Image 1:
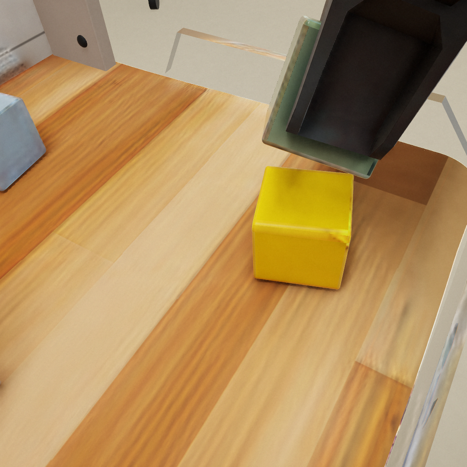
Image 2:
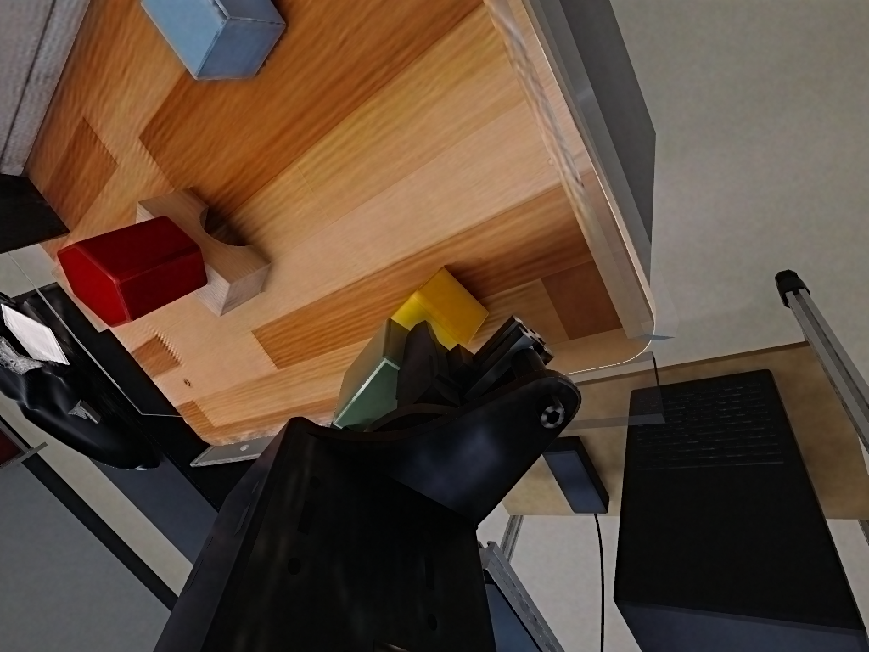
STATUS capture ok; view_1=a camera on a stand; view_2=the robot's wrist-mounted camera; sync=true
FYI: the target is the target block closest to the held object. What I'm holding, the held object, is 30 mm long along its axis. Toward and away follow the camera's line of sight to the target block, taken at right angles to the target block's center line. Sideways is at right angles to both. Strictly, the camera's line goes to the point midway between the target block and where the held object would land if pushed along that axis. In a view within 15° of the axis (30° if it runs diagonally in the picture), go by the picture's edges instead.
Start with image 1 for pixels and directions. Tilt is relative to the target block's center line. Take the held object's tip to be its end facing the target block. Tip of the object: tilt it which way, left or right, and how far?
17° to the right
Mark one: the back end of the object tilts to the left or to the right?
right
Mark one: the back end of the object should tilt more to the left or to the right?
left
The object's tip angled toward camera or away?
toward
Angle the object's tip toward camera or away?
away
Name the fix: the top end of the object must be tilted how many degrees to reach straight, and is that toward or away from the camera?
24 degrees toward the camera
